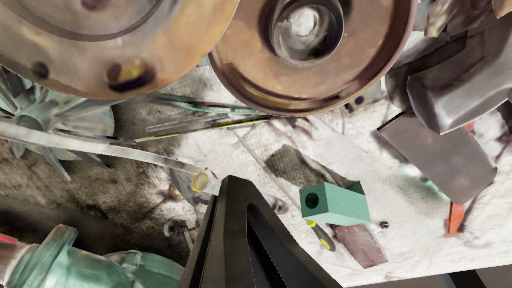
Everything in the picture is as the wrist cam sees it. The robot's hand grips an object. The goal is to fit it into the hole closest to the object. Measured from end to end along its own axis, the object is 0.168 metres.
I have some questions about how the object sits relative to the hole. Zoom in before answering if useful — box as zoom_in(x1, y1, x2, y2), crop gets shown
zoom_in(230, 158, 360, 288)
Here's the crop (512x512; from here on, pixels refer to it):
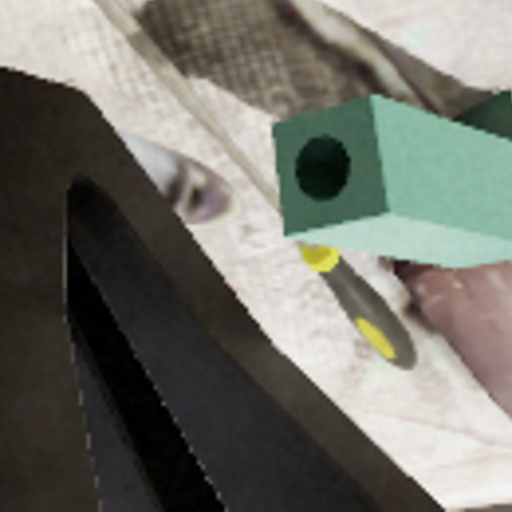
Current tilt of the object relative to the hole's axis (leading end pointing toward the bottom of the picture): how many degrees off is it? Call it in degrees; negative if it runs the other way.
4
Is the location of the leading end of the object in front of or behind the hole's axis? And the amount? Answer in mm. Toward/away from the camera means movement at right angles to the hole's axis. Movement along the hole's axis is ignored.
12.1 mm in front
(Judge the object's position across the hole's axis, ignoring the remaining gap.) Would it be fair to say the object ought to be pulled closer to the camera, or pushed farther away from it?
pushed
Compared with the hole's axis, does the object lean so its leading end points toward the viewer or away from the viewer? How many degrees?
6 degrees toward
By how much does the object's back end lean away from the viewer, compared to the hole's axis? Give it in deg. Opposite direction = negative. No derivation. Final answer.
6
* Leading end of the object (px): (230, 205)
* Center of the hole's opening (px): (322, 168)
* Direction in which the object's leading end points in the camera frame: [0.76, 0.34, 0.56]
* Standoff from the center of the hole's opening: 34.9 mm
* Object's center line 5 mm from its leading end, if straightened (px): (205, 200)
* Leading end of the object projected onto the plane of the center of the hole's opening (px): (377, 234)
